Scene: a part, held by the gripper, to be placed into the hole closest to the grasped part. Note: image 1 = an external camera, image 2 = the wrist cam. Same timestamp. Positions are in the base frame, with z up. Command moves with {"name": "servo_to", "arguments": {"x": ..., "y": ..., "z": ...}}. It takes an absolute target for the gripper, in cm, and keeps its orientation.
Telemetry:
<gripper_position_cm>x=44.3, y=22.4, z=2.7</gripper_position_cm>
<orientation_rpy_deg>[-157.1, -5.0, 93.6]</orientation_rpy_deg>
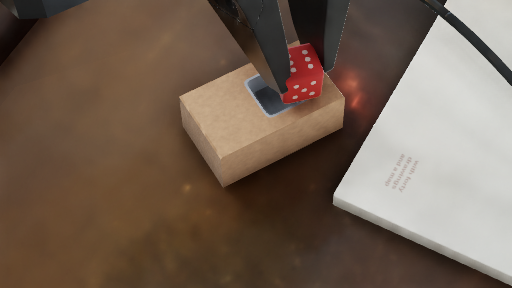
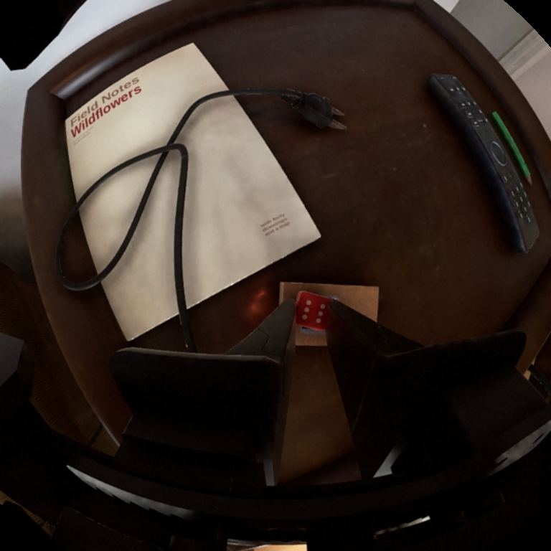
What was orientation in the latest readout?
[-157.1, -5.0, 93.6]
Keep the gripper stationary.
{"name": "servo_to", "arguments": {"x": 44.3, "y": 22.4, "z": 2.7}}
